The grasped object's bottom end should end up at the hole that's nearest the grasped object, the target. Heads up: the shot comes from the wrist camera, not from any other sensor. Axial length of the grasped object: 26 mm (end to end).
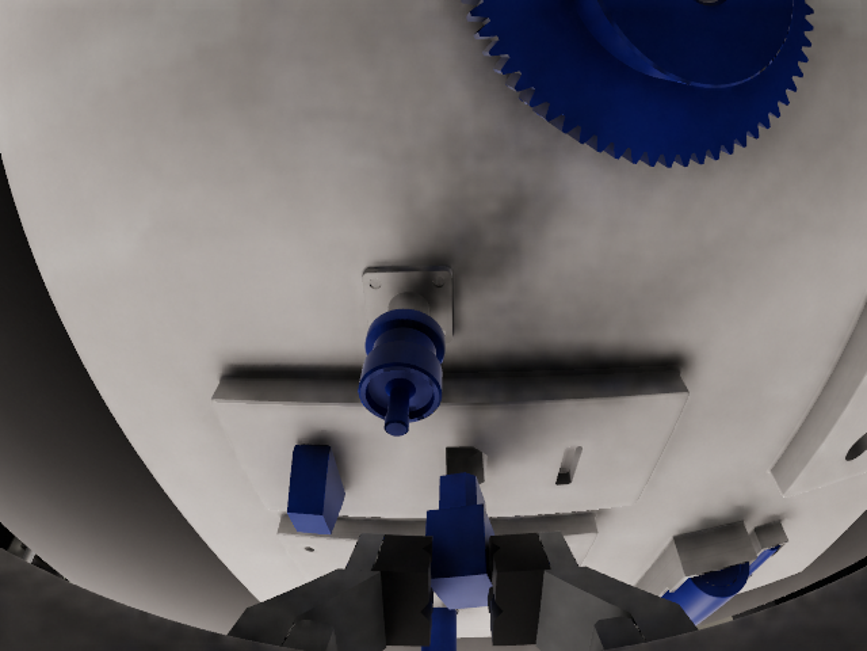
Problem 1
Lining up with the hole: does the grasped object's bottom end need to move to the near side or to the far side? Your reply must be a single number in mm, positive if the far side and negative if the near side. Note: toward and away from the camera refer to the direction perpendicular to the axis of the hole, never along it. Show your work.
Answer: Leading end at (464, 492), hole at (464, 469)
Gap along the axis ≈ 8.0 mm
Pushed straight in, it lands at (463, 465)
Its miss has a component of 3.6 px to the near side
Scale that way ≈ 2.32 px/mm
Offset = 3.6 / 2.32 = 1.6 mm
Answer: +1.6
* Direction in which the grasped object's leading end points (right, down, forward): [0.03, -0.59, 0.81]
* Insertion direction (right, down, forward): [0.02, -0.57, 0.82]
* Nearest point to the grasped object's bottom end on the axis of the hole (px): (465, 495)
